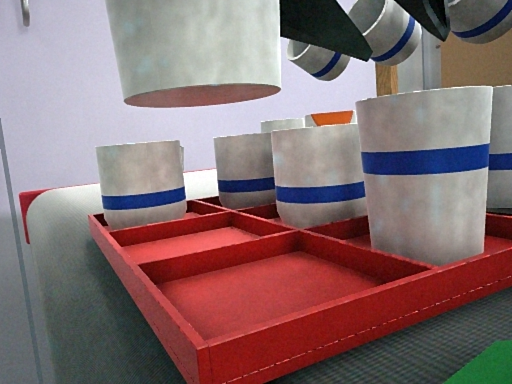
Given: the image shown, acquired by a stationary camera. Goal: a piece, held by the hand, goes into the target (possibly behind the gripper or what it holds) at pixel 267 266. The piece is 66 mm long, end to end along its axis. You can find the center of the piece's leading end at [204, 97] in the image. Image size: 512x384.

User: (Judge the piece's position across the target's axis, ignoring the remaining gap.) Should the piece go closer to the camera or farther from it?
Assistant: Farther
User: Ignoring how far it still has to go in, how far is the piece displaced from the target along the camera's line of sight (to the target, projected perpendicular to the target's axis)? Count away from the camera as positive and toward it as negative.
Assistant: -18.8 mm
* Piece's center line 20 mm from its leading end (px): [196, 25]
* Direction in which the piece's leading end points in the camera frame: [0.09, 0.99, 0.11]
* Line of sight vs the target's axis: 72°
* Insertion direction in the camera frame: [0.08, 0.99, 0.13]
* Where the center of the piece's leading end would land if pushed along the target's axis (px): [223, 289]
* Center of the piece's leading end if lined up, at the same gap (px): [253, 100]
